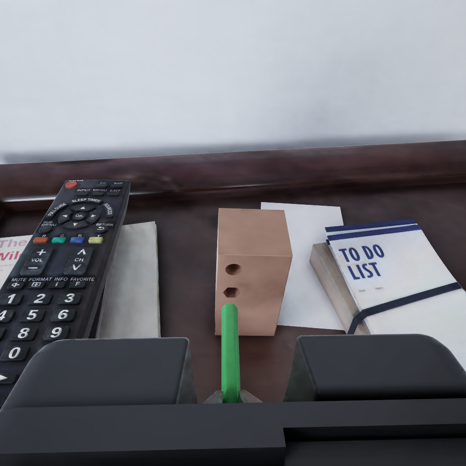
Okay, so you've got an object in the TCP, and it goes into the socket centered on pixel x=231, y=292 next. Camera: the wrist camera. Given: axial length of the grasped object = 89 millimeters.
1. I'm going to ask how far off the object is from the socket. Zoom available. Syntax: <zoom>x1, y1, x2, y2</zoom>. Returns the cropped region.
<zoom>160, 200, 340, 380</zoom>
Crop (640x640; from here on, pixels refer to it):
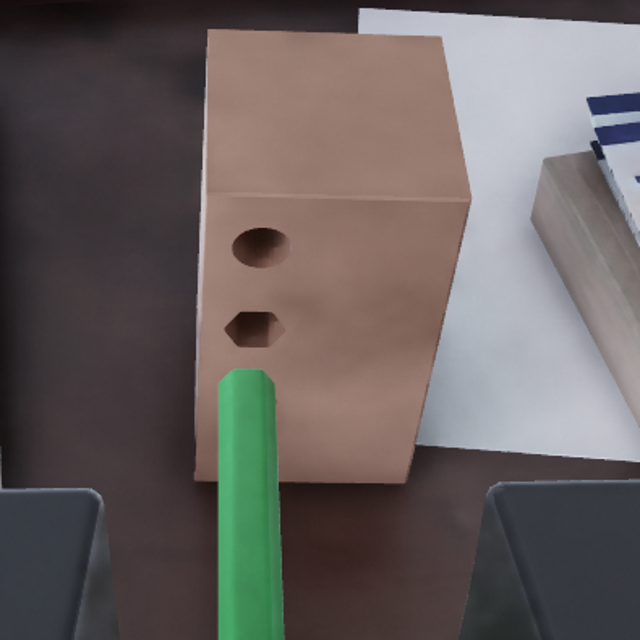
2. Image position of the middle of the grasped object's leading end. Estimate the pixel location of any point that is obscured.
(246, 381)
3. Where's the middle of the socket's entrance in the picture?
(254, 329)
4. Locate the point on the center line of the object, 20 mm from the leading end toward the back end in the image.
(249, 512)
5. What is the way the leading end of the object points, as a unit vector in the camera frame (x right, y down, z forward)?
[-0.02, -0.69, 0.72]
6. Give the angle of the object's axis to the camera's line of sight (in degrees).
54.7
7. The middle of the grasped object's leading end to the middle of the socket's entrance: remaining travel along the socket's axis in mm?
21.1 mm
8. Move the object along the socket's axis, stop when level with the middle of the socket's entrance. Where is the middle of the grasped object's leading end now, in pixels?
(244, 266)
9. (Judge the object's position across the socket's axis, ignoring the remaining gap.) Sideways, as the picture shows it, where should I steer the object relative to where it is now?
Further right
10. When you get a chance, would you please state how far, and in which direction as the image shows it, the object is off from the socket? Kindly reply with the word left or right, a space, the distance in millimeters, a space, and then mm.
left 1.4 mm
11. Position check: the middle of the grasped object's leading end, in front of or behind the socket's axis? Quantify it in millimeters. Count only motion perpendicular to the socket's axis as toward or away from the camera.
15.0 mm in front
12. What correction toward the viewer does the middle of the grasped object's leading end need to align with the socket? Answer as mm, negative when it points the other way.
-15.0
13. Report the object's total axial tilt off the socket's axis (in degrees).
1.5
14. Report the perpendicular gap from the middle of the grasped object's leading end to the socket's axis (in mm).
15.1
